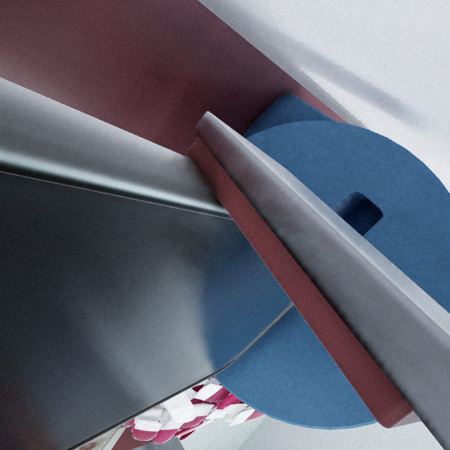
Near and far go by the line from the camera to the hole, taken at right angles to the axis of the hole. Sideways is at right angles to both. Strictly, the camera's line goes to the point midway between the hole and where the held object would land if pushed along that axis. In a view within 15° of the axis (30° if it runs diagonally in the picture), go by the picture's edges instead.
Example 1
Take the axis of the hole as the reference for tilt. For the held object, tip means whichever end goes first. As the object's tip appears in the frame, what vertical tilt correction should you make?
Tip tilted up

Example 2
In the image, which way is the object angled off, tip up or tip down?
Tip down

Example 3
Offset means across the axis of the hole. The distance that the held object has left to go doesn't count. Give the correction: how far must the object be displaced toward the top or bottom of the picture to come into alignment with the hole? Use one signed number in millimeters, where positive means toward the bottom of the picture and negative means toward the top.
-6.4 mm

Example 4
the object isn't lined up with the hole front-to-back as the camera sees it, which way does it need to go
forward, toward the camera
